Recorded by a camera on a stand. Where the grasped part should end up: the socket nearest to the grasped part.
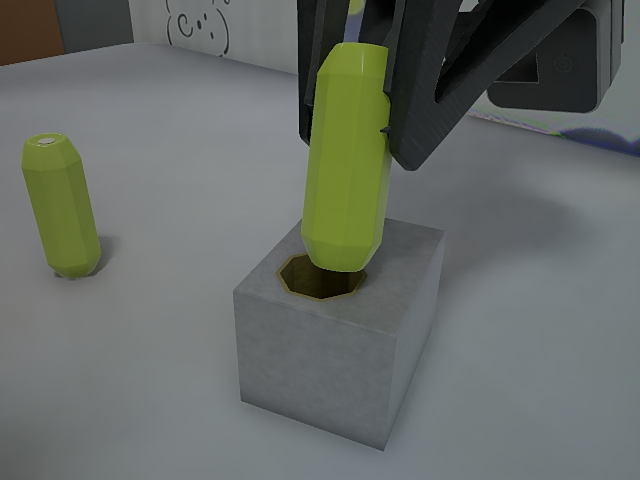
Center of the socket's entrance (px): x=321, y=274
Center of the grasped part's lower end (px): x=337, y=265
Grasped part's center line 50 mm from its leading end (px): x=362, y=57
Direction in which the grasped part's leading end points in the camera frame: [-0.11, 0.98, 0.19]
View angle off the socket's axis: 56°
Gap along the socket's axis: 5 mm
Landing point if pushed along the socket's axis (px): x=337, y=281

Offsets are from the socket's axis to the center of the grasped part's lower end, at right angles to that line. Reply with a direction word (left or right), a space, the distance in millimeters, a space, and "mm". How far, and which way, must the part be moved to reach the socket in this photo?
left 4 mm

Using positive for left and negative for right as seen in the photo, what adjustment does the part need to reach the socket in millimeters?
+4 mm

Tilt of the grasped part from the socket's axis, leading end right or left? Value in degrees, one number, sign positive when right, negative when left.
-4

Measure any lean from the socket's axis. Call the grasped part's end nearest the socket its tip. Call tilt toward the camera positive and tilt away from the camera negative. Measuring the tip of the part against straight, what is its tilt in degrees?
+20°

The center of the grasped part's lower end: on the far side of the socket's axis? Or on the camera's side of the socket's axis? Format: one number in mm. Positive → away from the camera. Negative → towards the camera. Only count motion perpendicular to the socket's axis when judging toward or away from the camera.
-3

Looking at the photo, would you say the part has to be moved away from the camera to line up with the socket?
Yes
